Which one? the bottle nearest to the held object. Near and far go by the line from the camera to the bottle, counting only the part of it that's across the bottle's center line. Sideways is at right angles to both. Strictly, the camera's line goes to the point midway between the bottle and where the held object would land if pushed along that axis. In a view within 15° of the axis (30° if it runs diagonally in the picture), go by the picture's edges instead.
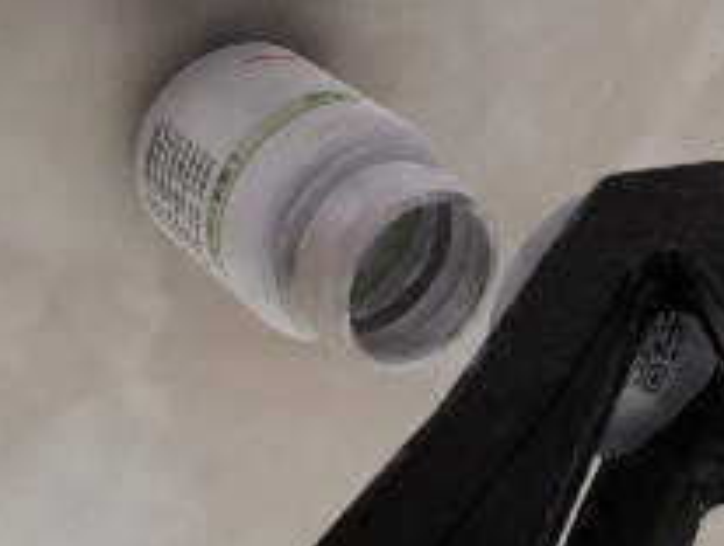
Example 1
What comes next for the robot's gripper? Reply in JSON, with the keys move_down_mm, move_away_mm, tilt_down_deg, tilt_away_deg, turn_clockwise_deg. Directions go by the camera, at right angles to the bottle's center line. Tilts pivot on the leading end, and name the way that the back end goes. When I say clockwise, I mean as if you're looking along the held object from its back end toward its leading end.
{"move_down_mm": 8.6, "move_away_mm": -2.9, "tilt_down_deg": 0, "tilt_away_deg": -4, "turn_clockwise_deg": 0}
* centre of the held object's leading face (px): [580, 296]
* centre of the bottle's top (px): [422, 283]
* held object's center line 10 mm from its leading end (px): [644, 339]
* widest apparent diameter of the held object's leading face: 248 px
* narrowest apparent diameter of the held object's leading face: 149 px
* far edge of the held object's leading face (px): [637, 338]
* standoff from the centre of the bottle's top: 18.6 mm
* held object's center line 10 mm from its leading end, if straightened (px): [641, 336]
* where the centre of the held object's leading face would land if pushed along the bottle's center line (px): [480, 230]
